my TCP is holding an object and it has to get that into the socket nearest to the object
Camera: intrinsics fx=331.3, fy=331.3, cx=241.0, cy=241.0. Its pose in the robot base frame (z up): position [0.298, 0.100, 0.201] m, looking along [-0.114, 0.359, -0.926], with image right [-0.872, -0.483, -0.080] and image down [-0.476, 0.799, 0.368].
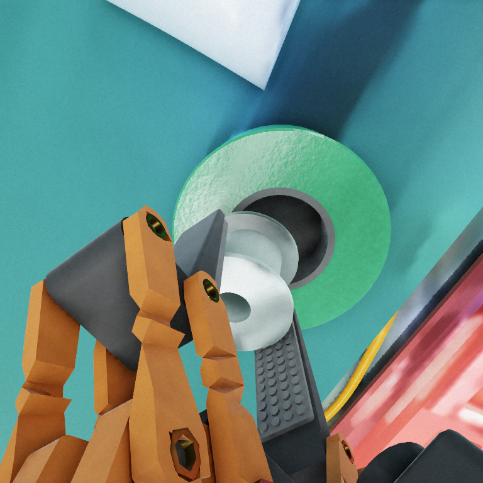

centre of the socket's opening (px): (278, 242)
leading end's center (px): (248, 255)
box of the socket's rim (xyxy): [230, 195, 327, 284]
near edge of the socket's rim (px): (281, 194)
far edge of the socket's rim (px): (275, 285)
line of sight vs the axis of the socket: 22 deg
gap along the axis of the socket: 9.8 mm
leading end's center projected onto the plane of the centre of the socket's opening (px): (250, 248)
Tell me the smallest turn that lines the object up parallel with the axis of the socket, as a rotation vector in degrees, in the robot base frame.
[11, -2, 0]
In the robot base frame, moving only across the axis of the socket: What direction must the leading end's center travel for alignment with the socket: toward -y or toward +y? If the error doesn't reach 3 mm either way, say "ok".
-y
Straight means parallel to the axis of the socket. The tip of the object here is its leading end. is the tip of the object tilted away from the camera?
no
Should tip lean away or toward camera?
away
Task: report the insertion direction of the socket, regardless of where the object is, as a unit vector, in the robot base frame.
[0.00, 0.00, -1.00]
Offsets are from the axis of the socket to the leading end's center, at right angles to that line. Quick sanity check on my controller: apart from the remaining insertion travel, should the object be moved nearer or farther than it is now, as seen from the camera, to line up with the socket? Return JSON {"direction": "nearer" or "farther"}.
{"direction": "nearer"}
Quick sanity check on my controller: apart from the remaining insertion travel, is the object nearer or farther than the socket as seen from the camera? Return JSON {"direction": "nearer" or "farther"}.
{"direction": "farther"}
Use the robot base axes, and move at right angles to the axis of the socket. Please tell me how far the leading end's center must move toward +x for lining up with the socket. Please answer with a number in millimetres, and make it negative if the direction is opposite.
-11.2
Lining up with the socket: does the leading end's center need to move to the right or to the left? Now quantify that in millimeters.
right, 14.9 mm
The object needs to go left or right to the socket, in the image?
Right
